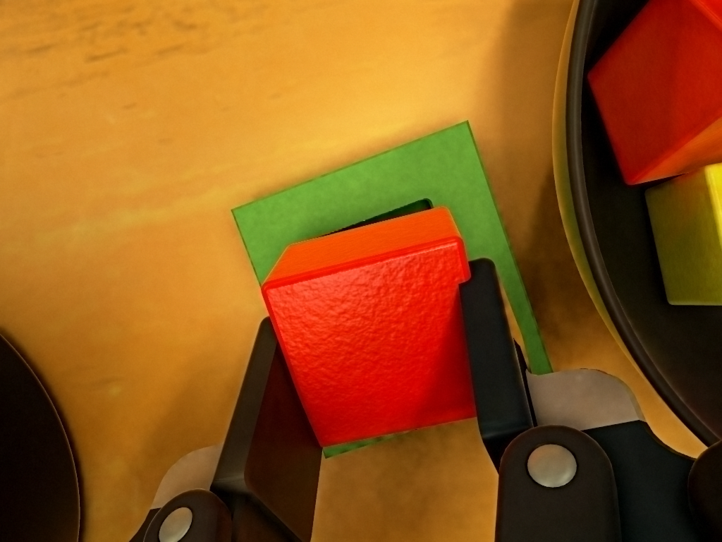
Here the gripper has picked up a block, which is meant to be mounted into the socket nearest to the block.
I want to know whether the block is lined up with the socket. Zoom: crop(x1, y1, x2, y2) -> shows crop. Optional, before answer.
crop(200, 140, 540, 480)
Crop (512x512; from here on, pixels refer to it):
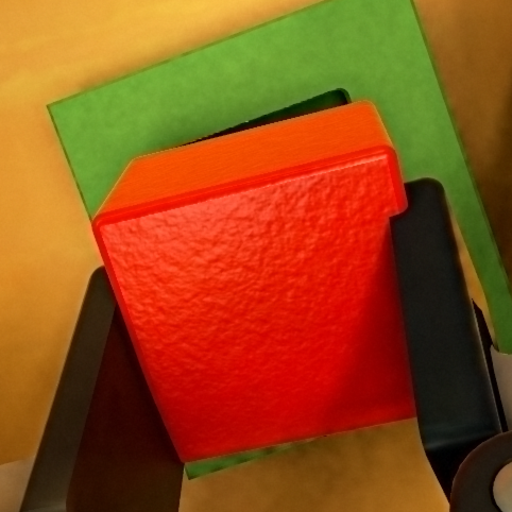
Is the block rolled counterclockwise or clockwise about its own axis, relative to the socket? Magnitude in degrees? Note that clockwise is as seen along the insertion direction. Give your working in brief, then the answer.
Across its leading end, its midline runs from (163, 266) to (398, 212)
Matched to the socket, that would run from (166, 276) to (395, 201)
So it's rolled about 5° clockwise
Answer: clockwise, 5°
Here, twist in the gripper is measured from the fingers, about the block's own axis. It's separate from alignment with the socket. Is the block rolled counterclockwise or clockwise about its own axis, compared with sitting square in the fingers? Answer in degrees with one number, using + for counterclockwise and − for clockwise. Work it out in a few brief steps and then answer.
Across its leading end, its midline runs from (163, 266) to (398, 212)
Square in the fingers, that would run from (166, 275) to (396, 202)
So it's rolled about 5° clockwise
Answer: -5
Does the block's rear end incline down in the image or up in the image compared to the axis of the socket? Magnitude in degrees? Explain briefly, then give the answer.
Leading end at (278, 239)
20 mm back along its center line: (276, 300)
If it were straight, that would be at (275, 265)
The difference has a component of 36.0 px down in the image
At about 7.9 px/mm, that's 36.0 / 7.9 = 4.6 mm
Its rear end leans asin(4.6 / 20) = 13° that way, so its leading end points up in the image
Answer: down, 13°
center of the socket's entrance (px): (280, 219)
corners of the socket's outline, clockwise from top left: (146, 157), (345, 85), (414, 280), (217, 347)
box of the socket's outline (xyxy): [146, 85, 414, 347]
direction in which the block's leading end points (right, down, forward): [0.06, -0.33, 0.94]
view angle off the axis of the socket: 8°
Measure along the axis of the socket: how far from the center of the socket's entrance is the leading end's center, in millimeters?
Unclear when looking along the axis: roughly 16 to 31 mm. A look from the side would settle it.
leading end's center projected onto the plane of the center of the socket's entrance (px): (281, 219)
